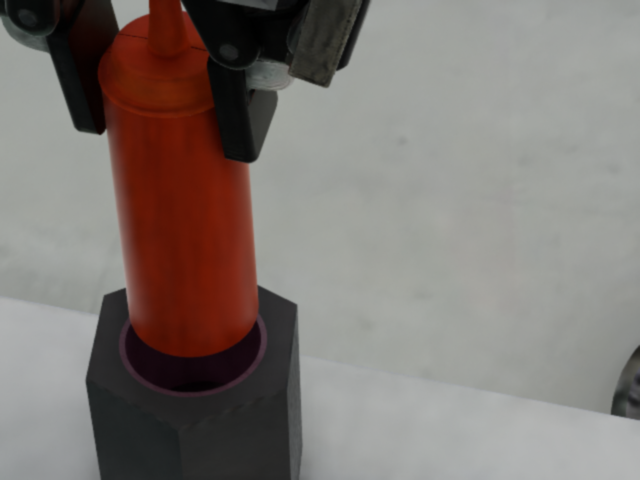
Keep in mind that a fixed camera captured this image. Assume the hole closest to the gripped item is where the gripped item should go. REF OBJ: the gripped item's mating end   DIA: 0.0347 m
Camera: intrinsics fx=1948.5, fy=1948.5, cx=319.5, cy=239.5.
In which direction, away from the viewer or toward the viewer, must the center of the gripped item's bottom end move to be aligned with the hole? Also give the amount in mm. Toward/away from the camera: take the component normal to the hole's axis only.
4.0 mm toward
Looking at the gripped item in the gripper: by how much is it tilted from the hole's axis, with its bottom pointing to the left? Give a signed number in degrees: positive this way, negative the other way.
-0.1
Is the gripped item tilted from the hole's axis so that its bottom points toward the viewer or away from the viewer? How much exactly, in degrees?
0.3° toward
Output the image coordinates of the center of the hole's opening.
(193, 340)
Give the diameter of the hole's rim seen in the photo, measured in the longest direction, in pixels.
136
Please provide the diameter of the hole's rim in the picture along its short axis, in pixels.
101
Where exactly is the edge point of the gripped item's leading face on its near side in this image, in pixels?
(198, 358)
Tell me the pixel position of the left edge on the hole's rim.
(124, 346)
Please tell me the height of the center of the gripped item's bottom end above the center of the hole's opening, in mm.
7.3
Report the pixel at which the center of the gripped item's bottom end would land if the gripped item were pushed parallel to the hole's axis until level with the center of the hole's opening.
(195, 329)
